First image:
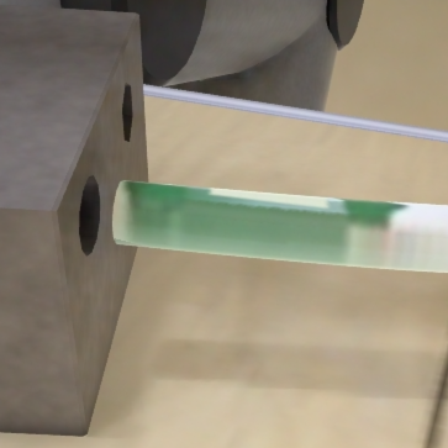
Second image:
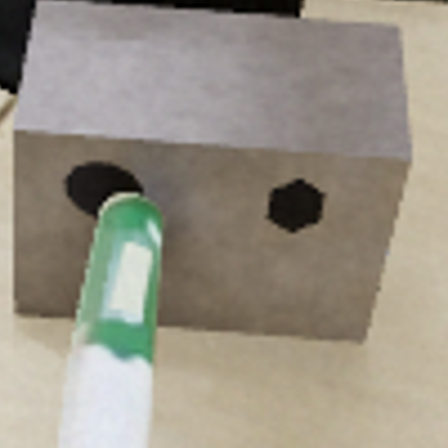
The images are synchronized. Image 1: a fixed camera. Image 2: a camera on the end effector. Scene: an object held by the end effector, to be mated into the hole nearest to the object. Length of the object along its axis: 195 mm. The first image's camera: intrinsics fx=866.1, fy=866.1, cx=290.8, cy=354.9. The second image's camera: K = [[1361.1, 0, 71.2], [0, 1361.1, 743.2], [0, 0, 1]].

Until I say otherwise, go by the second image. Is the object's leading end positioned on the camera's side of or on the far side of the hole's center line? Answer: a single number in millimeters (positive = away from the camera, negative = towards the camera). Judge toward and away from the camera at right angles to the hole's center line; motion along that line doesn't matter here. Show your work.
The second image: leading end at (132, 216), hole at (104, 191)
The first image: leading end at (119, 212), hole at (90, 216)
Let g be the gap along the axis, d the offset away from the second image's camera, and s the offset to the right in the second image
s ≈ 5.2 mm
In the second image it looks 3.3 mm out along the axis: 0.55 g + 0.83 d - 0.02 s = 3.3
In the first image it looks 4.1 mm out along the axis: 0.98 g + 0.1 d + 0.18 s = 4.1
Solving: g = 3.0 mm, d = 2.1 mm
Answer: 2.1
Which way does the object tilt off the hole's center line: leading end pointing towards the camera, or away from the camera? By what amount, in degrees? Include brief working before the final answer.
If it were straight, the object would be seen about 34° from end-on
It's seen about 36° from end-on
Its tail end leans 36 - 34 = 2° away from the camera, so its leading end points towards the camera
Answer: 2° towards
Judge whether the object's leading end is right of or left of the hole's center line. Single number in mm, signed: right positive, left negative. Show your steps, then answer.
Leading end at (132, 216), hole at (104, 191)
Gap along the axis ≈ 3.0 mm
Pushed straight in, it lands at (133, 205)
Its miss has a component of 30.2 px right
Scale that way ≈ 5.83 px/mm
Offset = 30.2 / 5.83 = 5.2 mm
Answer: 5.2
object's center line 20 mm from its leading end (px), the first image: (257, 223)
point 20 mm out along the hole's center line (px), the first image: (235, 224)
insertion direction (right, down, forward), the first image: [-1.00, -0.05, -0.03]
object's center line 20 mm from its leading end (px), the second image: (122, 292)
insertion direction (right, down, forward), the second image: [0.09, -0.82, 0.56]
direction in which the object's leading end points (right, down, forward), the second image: [0.10, -0.83, 0.55]
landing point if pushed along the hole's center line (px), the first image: (98, 210)
